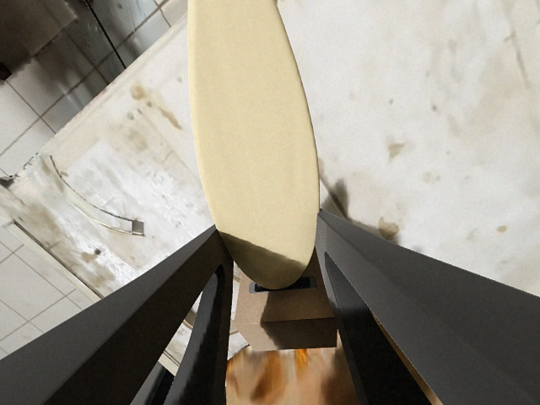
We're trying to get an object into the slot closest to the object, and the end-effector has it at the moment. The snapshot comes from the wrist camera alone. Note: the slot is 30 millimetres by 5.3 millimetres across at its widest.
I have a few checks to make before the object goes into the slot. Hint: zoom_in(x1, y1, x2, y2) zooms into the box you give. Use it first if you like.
zoom_in(130, 110, 420, 400)
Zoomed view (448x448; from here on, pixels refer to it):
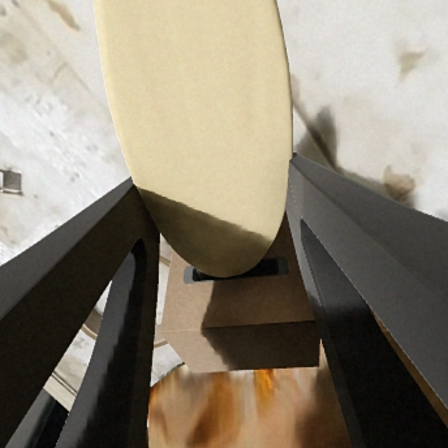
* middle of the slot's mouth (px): (234, 270)
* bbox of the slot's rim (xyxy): [191, 258, 279, 281]
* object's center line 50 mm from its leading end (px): (214, 167)
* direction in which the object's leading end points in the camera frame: [0.11, 0.72, 0.68]
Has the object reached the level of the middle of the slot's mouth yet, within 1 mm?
no
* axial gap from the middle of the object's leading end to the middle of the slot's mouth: 6.0 mm
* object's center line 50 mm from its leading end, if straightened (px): (193, 154)
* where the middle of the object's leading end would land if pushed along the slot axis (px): (235, 280)
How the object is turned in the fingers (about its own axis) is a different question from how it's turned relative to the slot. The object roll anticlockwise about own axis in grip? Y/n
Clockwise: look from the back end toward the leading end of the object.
yes
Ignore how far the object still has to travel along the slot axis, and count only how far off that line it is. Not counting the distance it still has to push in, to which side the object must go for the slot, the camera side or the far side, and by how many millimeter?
To the far side, 3.4 mm.
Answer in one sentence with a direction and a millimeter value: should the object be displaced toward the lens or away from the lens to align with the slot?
It should be displaced 3.4 mm away from the lens.
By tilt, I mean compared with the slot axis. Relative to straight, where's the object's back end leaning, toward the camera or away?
It's leaning toward the camera.
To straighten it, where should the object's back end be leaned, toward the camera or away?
It should be leaned away from the camera.
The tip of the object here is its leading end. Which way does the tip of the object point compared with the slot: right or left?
Left
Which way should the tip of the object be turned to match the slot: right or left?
Right
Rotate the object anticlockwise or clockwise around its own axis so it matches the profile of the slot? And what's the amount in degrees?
clockwise, 9°
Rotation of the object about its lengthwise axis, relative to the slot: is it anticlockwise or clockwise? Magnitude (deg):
anticlockwise, 9°
